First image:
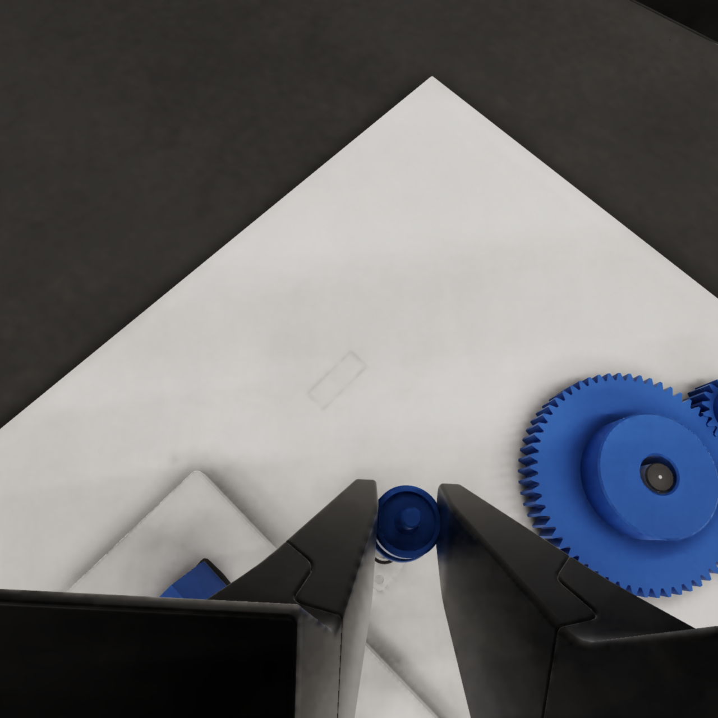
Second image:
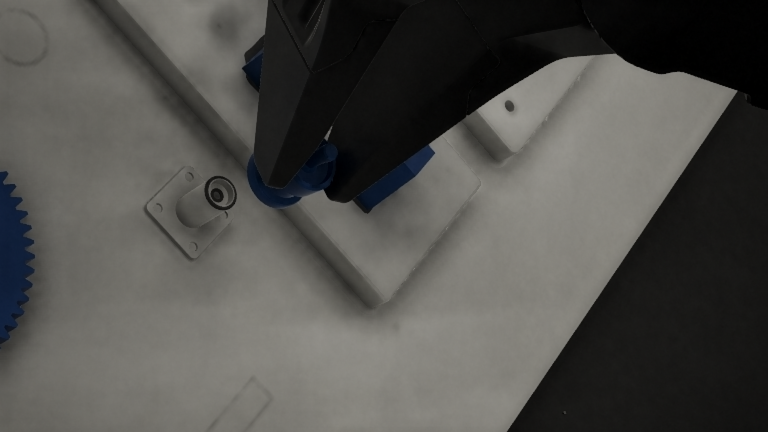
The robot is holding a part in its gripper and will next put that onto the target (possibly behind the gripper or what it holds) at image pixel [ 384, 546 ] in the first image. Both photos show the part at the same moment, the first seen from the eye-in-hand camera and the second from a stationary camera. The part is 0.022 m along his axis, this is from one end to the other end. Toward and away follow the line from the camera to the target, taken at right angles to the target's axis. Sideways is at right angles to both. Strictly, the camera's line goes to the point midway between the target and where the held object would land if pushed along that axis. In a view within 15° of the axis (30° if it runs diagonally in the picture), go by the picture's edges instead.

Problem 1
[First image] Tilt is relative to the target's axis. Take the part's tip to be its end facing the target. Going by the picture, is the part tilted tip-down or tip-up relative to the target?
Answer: tip-down

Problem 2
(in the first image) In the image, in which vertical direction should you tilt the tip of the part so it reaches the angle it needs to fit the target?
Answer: Up

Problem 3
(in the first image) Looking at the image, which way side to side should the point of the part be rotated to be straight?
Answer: Left

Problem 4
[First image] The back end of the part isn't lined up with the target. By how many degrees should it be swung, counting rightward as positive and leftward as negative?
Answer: +3.1°

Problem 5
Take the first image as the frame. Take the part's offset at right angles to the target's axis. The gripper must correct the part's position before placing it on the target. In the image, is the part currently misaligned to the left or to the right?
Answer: To the right

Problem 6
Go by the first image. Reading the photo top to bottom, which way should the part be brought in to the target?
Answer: Toward the bottom
